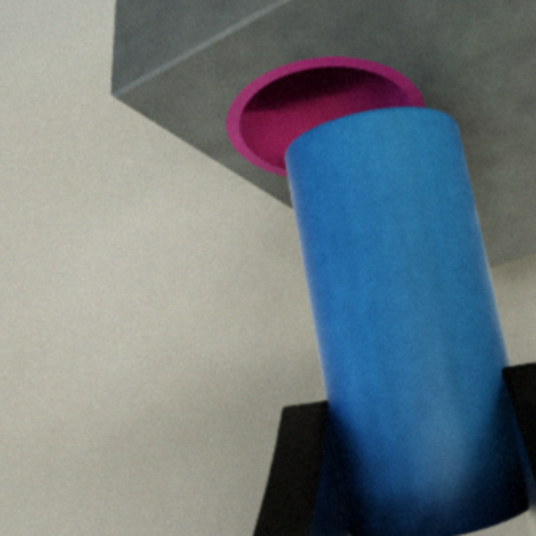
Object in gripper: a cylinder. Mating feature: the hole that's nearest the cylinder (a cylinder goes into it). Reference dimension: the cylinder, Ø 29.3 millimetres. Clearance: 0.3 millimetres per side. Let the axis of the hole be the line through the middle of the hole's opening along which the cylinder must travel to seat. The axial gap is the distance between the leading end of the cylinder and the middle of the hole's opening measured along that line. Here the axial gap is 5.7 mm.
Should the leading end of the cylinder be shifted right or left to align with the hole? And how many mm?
left, 6.9 mm

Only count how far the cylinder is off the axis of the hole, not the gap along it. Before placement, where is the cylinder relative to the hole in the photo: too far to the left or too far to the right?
It's too far to the right.

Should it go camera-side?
No.

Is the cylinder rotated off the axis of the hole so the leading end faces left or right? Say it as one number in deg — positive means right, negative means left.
-3

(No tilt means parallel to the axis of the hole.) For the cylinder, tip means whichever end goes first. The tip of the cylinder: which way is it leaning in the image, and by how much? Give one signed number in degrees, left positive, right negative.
3°

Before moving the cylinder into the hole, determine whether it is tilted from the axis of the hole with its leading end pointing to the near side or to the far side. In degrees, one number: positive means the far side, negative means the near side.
-16

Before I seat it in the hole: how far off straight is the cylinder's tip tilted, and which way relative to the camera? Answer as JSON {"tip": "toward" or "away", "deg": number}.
{"tip": "toward", "deg": 16}
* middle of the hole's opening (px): [328, 125]
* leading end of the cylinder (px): [371, 140]
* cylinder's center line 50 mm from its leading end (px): [430, 443]
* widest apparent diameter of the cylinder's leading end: 176 px
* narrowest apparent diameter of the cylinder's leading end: 58 px
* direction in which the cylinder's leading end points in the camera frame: [-0.19, -0.97, 0.17]
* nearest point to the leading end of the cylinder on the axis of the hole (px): [331, 153]
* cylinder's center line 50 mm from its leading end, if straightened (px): [417, 442]
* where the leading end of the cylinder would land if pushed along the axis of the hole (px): [367, 113]
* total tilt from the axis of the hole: 17°
